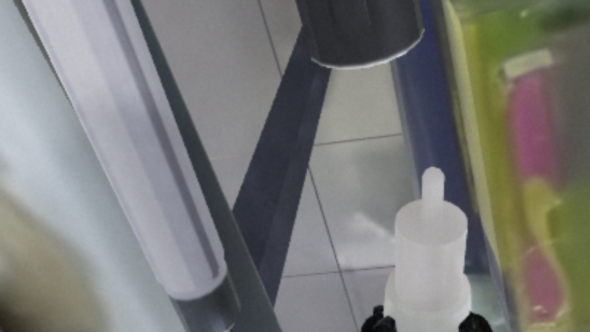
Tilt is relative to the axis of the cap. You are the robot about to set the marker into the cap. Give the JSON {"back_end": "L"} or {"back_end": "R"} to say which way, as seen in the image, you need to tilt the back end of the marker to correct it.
{"back_end": "R"}

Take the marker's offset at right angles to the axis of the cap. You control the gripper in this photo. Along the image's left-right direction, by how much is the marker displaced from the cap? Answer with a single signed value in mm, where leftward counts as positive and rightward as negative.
-3.7 mm

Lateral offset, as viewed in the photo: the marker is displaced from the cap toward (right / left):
Right

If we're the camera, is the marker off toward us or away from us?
toward us

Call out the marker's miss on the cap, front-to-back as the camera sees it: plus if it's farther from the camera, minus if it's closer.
-3.4 mm

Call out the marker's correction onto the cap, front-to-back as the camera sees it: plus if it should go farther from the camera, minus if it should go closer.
+3.4 mm
